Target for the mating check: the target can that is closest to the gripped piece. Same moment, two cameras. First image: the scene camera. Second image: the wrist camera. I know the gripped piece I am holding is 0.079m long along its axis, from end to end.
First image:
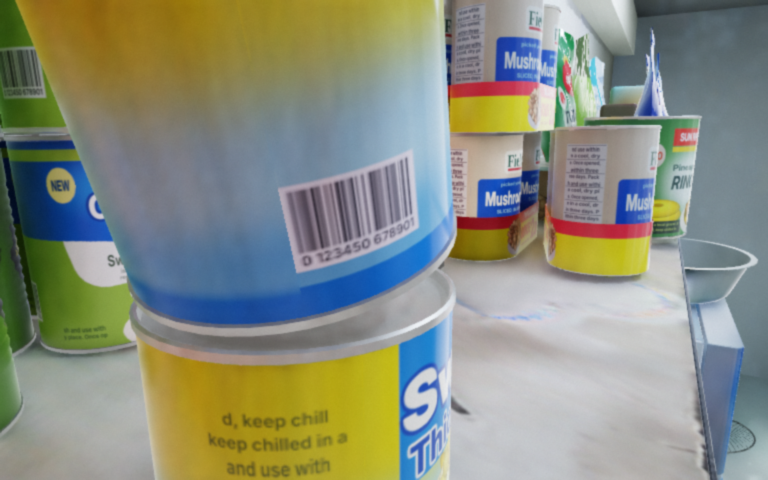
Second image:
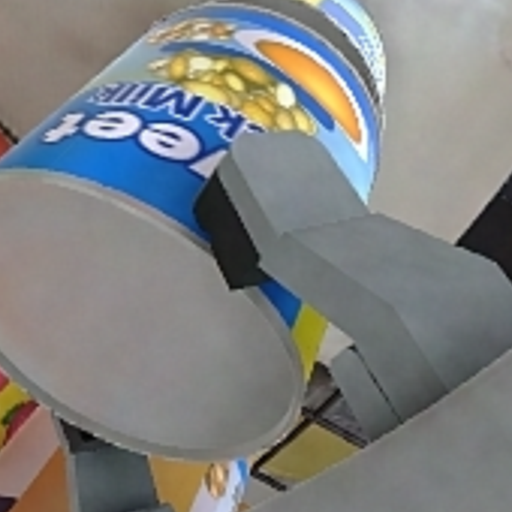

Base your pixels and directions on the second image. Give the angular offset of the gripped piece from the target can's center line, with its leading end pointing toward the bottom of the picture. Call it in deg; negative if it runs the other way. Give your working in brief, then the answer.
Leading end at (241, 133)
50 mm back along its center line: (163, 250)
If it were straight, that would be at (185, 206)
The difference has a component of 51.7 px toward the bottom of the picture
At about 4.3 px/mm, that's 51.7 / 4.3 = 12.0 mm
Its tail end leans asin(12.0 / 50) = 14° that way, so its leading end points toward the top of the picture
Answer: -14
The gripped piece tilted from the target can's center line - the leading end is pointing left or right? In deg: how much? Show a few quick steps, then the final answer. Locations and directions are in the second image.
Leading end at (241, 133)
50 mm back along its center line: (163, 250)
If it were straight, that would be at (185, 206)
The difference has a component of 25.5 px left
At about 4.72 px/mm, that's 25.5 / 4.72 = 5.4 mm
Its tail end leans asin(5.4 / 50) = 6° that way, so its leading end points right
Answer: right, 6 degrees
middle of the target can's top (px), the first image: (300, 284)
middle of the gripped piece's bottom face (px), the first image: (298, 237)
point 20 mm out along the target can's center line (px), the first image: (295, 203)
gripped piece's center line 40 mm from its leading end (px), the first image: (261, 61)
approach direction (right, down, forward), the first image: [0.02, 0.97, 0.23]
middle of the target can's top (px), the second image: (250, 120)
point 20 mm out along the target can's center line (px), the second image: (234, 142)
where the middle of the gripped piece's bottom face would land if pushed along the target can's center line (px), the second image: (251, 120)
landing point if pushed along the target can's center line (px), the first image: (301, 284)
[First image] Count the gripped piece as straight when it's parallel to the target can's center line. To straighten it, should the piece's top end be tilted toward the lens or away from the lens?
Away from the lens, 13 degrees.
